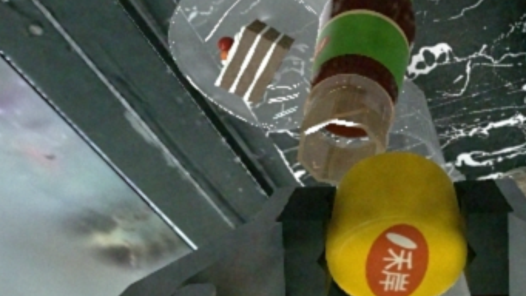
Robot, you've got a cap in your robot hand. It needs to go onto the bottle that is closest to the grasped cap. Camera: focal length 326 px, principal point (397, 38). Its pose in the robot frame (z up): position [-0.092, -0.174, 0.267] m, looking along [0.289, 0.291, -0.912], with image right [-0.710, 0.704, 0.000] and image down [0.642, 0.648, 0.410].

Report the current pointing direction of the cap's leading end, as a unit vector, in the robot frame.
[0.07, 0.04, -1.00]
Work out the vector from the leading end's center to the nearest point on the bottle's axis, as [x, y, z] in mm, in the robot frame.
[7.5, -14.7, 0.0]
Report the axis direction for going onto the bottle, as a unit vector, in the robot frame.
[0.00, 0.00, -1.00]
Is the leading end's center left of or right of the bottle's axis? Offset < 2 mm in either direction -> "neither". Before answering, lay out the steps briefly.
Leading end at (395, 200), bottle at (340, 154)
Gap along the axis ≈ 10.9 mm
Pushed straight on, it lands at (396, 167)
Its miss has a component of 56.4 px right
Scale that way ≈ 3.49 px/mm
Offset = 56.4 / 3.49 = 16.2 mm
=> Right
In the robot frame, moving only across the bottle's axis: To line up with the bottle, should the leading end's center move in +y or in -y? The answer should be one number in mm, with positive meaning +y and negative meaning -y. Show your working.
Move right ≈ -16.2 mm, along [-0.62, 0.78, 0.00]
Move away from the camera ≈ -3.2 mm, along [0.78, 0.62, 0.00]
y: -16.2 × 0.78 + -3.2 × 0.62 = -14.6 mm
=> -14.6
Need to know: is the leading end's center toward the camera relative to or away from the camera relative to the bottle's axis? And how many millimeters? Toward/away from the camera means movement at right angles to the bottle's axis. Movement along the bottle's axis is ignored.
3.2 mm away
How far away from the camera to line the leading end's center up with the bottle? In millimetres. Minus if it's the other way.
-3.2
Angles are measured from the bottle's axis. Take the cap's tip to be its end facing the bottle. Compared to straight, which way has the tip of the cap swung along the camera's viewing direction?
Away from the camera
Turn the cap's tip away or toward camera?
toward
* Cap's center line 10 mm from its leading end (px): (396, 234)
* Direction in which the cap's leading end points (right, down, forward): [-0.02, -0.34, 0.94]
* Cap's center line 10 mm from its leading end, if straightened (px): (395, 237)
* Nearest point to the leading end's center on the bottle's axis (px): (333, 185)
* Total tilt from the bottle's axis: 5°
